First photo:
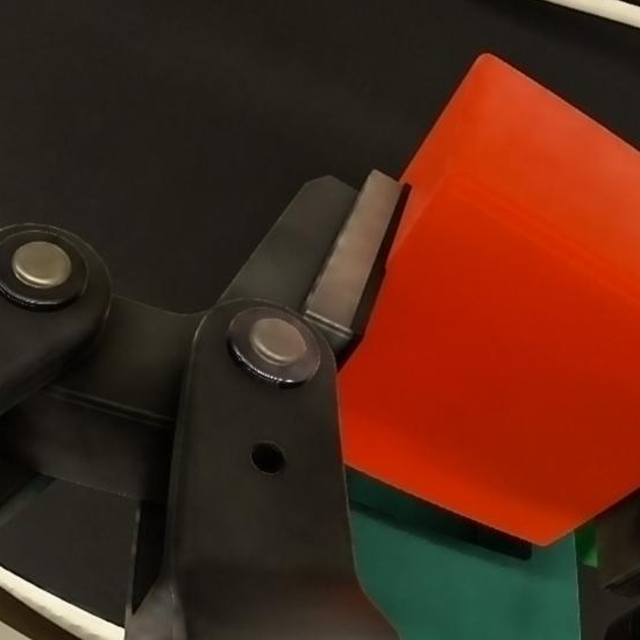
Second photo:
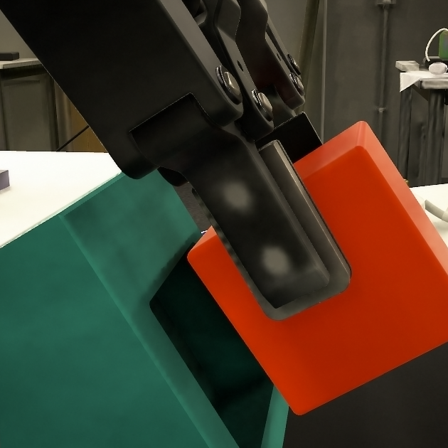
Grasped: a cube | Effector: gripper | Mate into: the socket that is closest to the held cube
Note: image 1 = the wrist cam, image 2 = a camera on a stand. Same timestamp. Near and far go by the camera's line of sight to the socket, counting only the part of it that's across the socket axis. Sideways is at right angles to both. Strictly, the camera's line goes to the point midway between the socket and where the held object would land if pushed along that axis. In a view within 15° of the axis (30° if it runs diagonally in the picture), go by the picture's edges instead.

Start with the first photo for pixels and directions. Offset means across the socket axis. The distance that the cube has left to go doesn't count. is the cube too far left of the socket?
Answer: yes
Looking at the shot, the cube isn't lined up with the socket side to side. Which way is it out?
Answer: Left
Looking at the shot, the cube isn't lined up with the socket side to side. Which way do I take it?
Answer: Right
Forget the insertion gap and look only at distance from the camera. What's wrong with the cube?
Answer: Too close to the camera.
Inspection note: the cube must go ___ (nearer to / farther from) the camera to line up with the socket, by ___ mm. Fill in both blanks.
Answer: Farther from, 6.3 mm
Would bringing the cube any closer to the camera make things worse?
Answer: Yes
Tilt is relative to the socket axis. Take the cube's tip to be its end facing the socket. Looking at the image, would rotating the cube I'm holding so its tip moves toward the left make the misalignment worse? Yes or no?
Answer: Yes
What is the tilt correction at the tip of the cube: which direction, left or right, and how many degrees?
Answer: Right, 3°
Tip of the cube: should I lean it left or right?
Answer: Right.
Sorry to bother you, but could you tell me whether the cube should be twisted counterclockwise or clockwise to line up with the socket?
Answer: Counterclockwise
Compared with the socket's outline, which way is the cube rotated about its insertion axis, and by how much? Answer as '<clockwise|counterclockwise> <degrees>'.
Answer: clockwise 2
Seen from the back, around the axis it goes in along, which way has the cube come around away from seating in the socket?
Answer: Clockwise
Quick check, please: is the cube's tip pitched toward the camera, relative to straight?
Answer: No
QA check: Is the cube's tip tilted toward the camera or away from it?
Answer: The tip is tilted 3° away from the camera.
